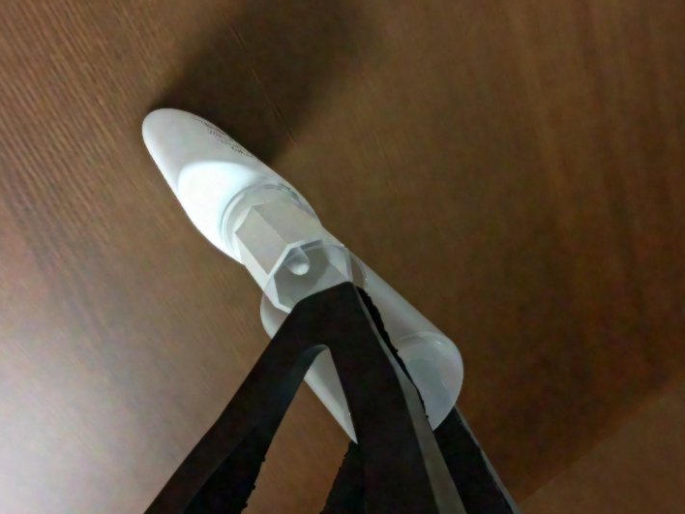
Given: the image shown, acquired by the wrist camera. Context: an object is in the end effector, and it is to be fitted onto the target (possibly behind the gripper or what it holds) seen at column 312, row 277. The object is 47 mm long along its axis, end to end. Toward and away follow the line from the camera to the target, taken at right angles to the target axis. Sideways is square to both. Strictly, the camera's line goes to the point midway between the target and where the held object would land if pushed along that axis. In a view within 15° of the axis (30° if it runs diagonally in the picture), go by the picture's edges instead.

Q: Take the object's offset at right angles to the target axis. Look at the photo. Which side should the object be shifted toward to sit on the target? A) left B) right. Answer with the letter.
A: B

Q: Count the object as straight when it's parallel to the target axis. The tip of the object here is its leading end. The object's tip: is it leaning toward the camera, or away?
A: toward

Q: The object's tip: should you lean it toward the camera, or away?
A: away
